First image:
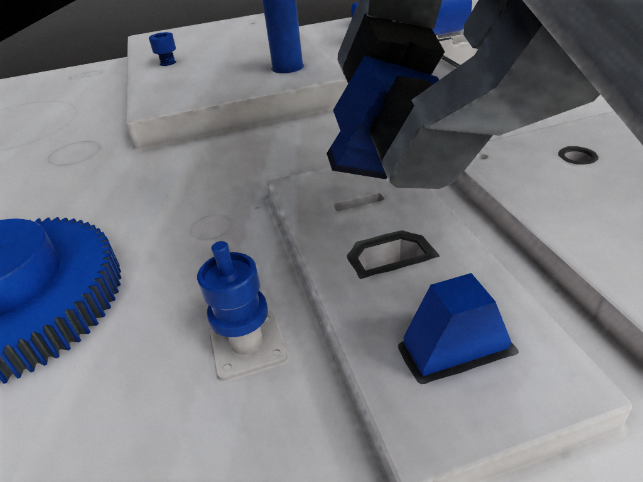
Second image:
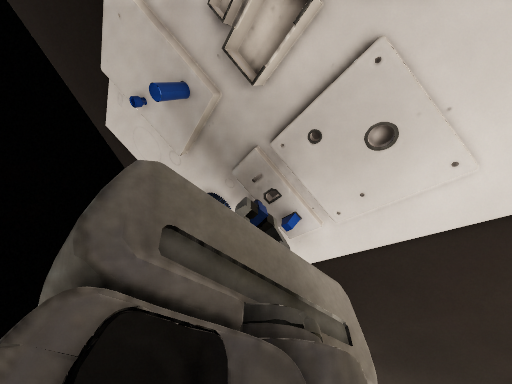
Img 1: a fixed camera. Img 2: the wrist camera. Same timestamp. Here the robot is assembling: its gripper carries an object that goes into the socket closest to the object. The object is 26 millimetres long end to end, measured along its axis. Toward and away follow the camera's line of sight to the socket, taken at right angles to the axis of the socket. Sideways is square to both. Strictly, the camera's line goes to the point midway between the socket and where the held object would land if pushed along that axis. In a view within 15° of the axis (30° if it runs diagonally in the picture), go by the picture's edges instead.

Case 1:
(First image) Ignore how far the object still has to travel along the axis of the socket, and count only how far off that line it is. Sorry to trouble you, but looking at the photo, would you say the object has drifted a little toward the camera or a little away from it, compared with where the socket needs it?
away
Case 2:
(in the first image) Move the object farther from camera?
No
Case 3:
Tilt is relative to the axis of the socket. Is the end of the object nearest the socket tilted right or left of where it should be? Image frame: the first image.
left
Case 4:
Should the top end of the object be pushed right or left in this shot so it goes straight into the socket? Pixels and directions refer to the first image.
Left.
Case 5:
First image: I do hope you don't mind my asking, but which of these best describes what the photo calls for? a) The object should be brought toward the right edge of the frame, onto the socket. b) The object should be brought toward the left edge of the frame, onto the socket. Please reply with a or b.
a
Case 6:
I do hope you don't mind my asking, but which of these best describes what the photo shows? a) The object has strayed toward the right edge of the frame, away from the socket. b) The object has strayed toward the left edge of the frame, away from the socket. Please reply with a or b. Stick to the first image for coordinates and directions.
b
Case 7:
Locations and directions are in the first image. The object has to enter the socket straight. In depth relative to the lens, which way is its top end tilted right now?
Toward the lens
